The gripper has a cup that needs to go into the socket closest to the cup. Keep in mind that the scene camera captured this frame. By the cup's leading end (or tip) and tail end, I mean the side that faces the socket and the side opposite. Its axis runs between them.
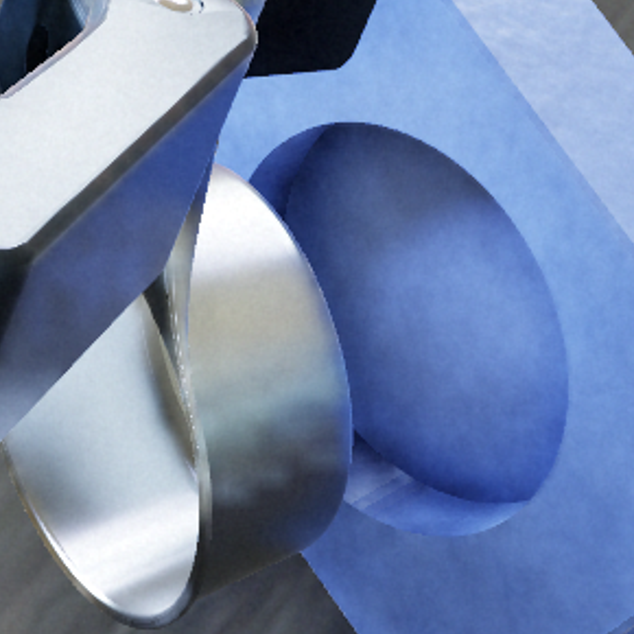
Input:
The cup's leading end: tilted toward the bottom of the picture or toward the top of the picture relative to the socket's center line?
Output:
down

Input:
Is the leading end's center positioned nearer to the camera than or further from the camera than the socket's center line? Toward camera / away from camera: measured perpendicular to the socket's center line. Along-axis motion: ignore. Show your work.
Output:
Leading end at (243, 352), socket at (388, 333)
Gap along the axis ≈ 9.3 mm
Pushed straight in, it lands at (290, 329)
Its miss has a component of 85.1 px further from the camera
Scale that way ≈ 5.36 px/mm
Offset = 85.1 / 5.36 = 15.9 mm
=> further

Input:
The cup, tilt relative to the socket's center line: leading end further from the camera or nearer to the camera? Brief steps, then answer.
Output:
If it were straight, the cup would be seen about 48° from end-on
It's seen about 62° from end-on
Its tail end leans 62 - 48 = 14° further from the camera, so its leading end points nearer to the camera
=> nearer
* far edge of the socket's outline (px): (258, 398)
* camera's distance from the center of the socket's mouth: 36.0 cm
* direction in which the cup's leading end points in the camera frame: [0.87, -0.28, 0.40]
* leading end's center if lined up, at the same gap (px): (340, 358)
